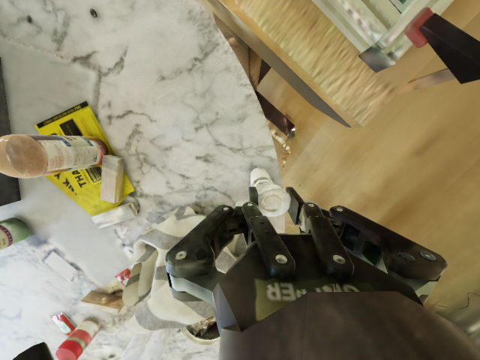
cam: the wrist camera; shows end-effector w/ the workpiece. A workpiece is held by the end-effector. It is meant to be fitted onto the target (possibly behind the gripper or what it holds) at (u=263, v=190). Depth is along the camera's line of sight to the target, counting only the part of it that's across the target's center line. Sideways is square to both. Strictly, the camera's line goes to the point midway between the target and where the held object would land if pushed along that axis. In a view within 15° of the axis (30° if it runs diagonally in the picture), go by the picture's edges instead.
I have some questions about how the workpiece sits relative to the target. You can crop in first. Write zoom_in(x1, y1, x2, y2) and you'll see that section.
zoom_in(230, 130, 330, 230)
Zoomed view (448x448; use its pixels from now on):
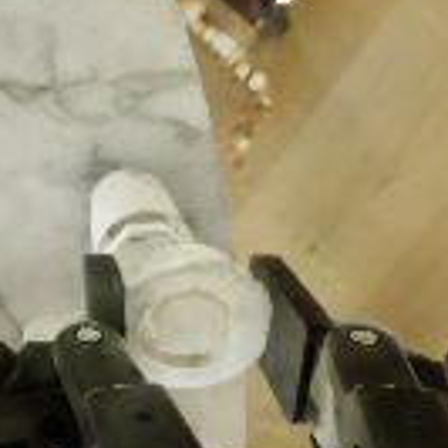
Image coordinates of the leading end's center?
x=182, y=294
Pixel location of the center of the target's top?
x=149, y=271
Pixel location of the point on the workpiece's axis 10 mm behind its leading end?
x=189, y=323
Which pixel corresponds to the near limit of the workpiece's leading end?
x=164, y=247
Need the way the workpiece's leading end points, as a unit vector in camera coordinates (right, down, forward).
[0.01, -0.54, 0.84]
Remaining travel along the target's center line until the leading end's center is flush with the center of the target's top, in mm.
Unclear at this size: about 12 to 32 mm. A closer look would settle it.
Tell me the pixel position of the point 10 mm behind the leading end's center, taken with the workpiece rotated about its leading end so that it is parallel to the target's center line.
x=188, y=310
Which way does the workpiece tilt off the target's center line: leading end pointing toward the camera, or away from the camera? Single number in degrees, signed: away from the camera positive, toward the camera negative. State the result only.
-18.4
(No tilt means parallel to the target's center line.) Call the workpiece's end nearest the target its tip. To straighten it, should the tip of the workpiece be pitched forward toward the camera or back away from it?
The tip should be pitched back away from the camera.
